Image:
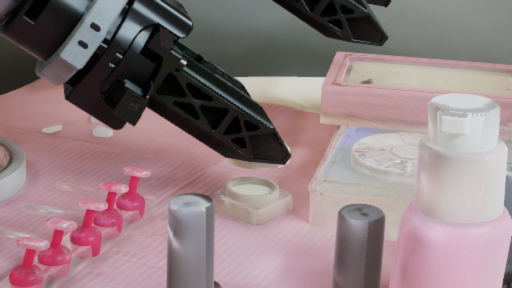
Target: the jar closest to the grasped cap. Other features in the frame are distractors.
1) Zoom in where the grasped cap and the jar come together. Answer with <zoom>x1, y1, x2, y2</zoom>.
<zoom>190, 120, 310, 240</zoom>
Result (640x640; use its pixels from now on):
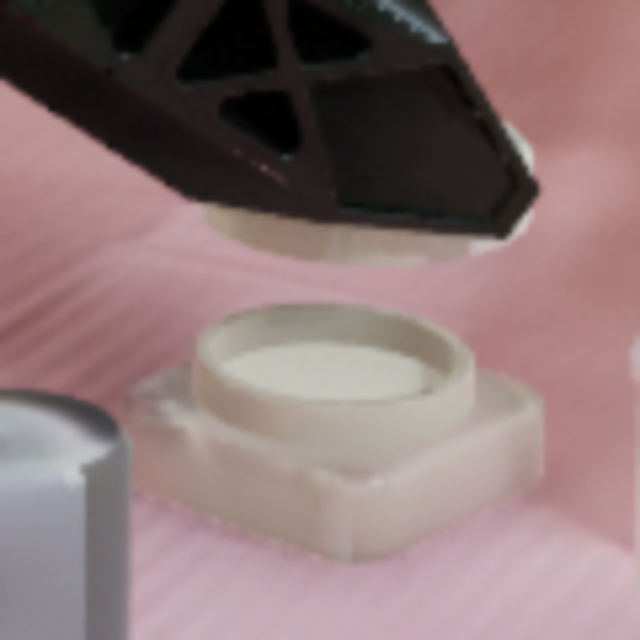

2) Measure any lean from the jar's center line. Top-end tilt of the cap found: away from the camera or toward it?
The top end is tilted 2.1° away from the camera.

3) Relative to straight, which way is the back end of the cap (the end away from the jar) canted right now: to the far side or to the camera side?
Far side

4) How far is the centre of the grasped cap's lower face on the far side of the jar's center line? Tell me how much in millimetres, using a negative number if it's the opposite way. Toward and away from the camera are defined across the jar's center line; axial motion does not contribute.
8.5
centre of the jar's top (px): (334, 351)
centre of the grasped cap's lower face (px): (363, 210)
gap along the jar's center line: 10.4 mm
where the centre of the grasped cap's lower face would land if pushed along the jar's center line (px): (360, 318)
